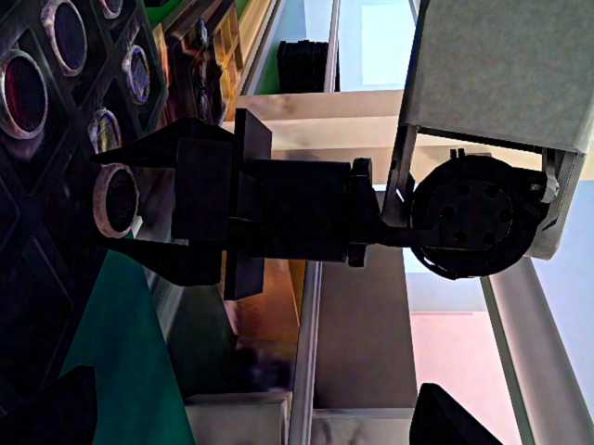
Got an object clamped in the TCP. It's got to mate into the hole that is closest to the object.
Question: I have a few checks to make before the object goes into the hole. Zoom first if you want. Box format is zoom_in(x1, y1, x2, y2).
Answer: zoom_in(0, 50, 320, 370)
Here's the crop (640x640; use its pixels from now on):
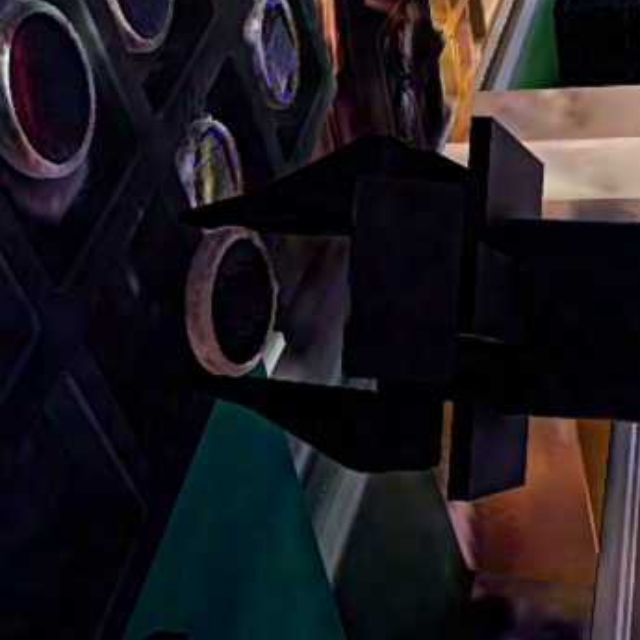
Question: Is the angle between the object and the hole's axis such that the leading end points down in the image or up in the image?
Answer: up
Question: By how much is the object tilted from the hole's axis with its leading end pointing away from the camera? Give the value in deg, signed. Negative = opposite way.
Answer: 5
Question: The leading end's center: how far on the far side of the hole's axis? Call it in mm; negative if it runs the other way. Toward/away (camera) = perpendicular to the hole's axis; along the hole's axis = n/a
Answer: 5
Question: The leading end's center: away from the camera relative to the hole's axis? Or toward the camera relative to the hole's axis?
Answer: away
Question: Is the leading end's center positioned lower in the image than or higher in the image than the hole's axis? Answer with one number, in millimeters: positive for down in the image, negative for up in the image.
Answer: -9
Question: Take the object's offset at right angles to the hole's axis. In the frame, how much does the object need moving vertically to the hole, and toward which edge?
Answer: 9 mm, toward the bottom edge
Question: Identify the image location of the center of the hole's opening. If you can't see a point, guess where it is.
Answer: (161, 332)
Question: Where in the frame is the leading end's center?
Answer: (219, 300)
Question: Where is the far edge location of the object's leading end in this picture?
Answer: (254, 301)
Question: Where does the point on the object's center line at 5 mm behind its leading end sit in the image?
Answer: (234, 301)
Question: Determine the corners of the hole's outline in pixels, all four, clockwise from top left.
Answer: (161, 182), (224, 329), (162, 482), (81, 335)
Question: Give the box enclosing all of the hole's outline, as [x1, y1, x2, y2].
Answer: [81, 182, 224, 482]
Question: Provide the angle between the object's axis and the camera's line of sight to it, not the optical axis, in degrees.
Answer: 61°
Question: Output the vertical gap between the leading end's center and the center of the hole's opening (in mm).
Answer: 16 mm
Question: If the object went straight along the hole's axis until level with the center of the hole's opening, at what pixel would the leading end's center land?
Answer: (169, 301)
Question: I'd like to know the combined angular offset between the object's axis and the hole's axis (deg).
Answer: 6°
